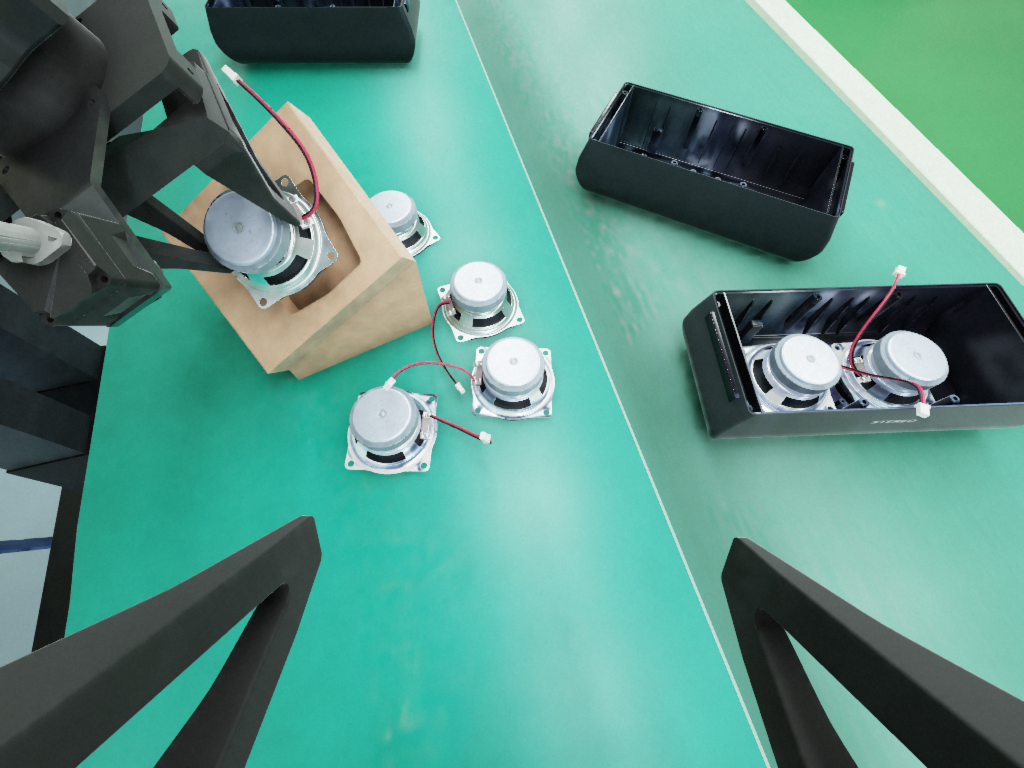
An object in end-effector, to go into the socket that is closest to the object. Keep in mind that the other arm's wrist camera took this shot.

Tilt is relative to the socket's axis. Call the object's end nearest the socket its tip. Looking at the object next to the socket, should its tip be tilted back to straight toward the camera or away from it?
Its tip should be tilted back toward the camera.

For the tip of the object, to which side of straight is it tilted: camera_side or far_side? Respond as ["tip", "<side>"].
["tip", "far_side"]

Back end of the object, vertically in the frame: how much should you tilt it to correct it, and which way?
6°, down

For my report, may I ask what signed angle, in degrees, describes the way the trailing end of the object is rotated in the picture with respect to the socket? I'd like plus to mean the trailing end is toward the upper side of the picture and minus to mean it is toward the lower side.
+6°

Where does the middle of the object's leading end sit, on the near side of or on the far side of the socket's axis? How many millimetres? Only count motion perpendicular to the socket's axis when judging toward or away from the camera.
far side, 3.5 mm

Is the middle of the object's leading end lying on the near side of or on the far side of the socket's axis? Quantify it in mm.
far side, 3.5 mm

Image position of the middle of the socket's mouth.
(299, 248)

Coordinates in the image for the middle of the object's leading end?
(277, 244)

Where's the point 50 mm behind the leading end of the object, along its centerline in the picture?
(219, 219)

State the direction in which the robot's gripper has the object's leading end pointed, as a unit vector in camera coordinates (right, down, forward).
[0.07, -0.06, 1.00]

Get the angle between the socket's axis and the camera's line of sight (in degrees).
35 deg

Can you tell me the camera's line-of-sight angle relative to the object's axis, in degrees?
34 deg

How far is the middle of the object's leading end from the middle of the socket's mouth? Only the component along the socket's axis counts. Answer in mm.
17.4 mm

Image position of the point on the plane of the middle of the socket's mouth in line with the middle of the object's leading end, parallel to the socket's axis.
(294, 248)
